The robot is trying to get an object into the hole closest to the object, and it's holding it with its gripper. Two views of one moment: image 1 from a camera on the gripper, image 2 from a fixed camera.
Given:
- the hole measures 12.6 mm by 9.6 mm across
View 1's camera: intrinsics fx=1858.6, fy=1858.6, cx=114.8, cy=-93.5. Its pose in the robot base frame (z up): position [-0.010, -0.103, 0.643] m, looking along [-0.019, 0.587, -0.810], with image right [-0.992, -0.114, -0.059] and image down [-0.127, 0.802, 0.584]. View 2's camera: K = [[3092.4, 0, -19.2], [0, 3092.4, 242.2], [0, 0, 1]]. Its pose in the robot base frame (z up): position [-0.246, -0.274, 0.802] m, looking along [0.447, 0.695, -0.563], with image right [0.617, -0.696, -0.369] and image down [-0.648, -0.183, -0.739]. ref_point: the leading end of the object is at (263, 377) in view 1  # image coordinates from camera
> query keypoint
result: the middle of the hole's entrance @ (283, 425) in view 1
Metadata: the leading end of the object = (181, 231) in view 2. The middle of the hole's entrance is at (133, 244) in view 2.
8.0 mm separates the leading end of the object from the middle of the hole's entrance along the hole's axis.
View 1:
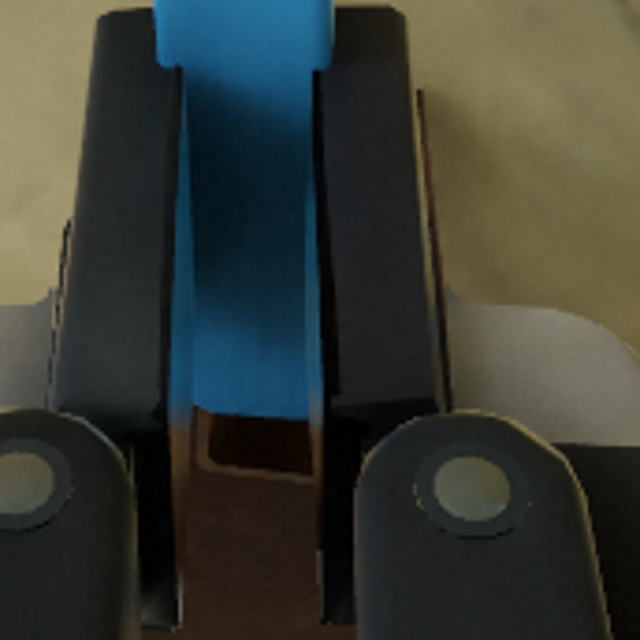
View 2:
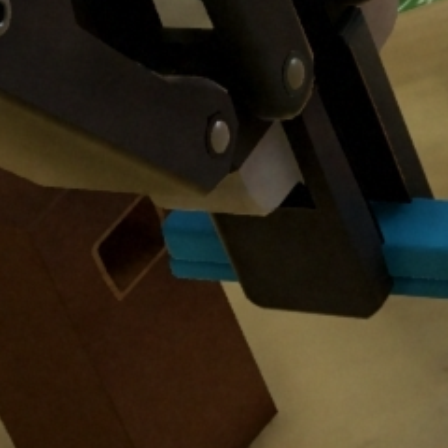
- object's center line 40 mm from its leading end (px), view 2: (429, 248)
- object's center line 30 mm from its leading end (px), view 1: (251, 96)
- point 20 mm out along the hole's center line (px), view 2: (237, 270)
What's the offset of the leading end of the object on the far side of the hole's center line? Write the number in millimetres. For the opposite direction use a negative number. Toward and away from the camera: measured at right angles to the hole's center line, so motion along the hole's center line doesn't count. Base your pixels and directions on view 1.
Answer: -2.5
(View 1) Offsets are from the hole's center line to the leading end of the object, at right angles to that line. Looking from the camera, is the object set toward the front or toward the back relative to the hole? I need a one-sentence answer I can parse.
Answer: It is set toward the front.
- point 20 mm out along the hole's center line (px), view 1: (326, 261)
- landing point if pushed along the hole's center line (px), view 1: (248, 440)
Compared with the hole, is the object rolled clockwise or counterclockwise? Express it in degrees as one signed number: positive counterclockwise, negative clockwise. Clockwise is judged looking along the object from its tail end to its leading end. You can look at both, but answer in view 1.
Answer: -6
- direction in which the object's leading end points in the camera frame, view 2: [-0.80, -0.06, 0.60]
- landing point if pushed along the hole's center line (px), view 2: (141, 221)
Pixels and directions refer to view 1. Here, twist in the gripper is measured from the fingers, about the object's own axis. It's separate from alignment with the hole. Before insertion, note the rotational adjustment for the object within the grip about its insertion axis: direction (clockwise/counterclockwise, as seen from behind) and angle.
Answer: Counterclockwise, 5°
